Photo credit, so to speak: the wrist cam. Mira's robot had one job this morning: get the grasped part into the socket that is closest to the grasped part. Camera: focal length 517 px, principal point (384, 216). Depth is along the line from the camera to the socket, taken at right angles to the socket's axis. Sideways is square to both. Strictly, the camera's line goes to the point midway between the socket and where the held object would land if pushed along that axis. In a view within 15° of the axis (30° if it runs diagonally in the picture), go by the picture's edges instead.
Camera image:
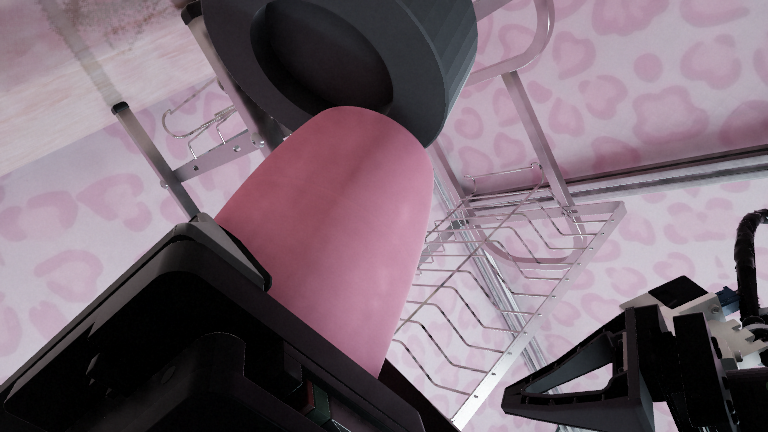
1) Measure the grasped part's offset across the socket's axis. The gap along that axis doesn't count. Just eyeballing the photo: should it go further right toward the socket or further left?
It should go further left.
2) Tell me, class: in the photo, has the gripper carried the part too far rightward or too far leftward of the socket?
It has carried it too far rightward.
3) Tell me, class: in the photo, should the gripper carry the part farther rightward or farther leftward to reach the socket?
It should carry it farther leftward.
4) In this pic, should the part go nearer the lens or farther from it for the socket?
Nearer
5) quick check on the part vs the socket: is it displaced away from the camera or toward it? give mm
away from the camera, 13.3 mm
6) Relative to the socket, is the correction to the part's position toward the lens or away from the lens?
Toward the lens
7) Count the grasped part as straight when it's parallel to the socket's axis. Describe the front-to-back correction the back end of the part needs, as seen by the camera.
Leaning away from the camera
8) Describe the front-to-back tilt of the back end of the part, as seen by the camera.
Leaning toward the camera
